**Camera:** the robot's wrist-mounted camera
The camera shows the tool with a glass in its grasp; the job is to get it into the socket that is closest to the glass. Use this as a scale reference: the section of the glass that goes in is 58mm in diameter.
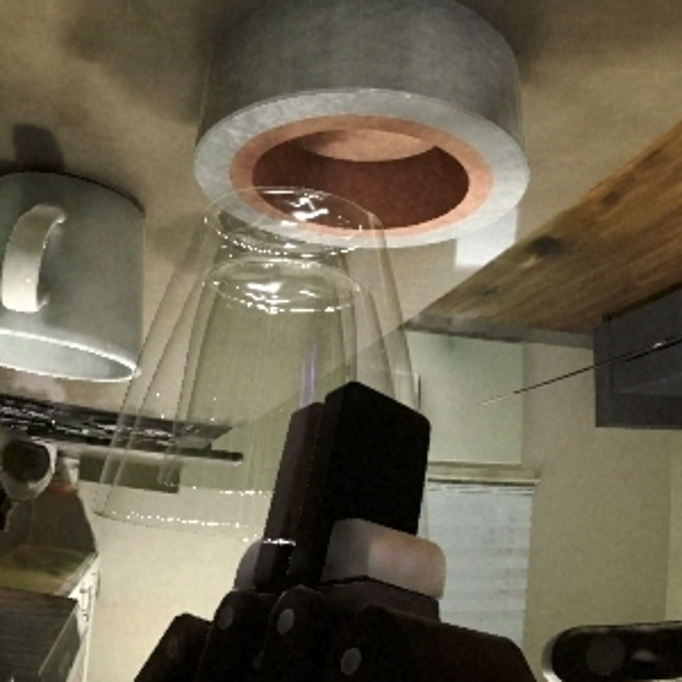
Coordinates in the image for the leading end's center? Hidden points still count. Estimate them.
[289, 223]

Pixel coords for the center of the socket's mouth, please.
[360, 186]

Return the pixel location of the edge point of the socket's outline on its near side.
[368, 129]

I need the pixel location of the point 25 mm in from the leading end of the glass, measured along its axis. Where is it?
[282, 319]

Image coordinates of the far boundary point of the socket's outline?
[353, 229]

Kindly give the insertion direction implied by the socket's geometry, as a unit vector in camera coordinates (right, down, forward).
[0.10, -0.93, 0.35]

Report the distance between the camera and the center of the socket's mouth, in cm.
18.8 cm

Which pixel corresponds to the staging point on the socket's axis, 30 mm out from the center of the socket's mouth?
[355, 290]

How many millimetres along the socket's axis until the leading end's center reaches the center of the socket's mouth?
17 mm

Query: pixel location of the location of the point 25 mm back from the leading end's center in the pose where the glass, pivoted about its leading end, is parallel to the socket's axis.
[281, 319]

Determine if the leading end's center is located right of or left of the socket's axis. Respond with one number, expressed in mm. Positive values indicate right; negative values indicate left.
-18

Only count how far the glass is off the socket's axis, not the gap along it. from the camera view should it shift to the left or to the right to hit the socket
to the right

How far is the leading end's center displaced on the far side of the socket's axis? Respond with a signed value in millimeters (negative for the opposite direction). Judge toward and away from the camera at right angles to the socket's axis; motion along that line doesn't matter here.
-10

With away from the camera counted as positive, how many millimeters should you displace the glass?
10 mm

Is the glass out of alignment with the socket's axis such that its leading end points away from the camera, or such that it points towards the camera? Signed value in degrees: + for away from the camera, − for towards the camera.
0.0
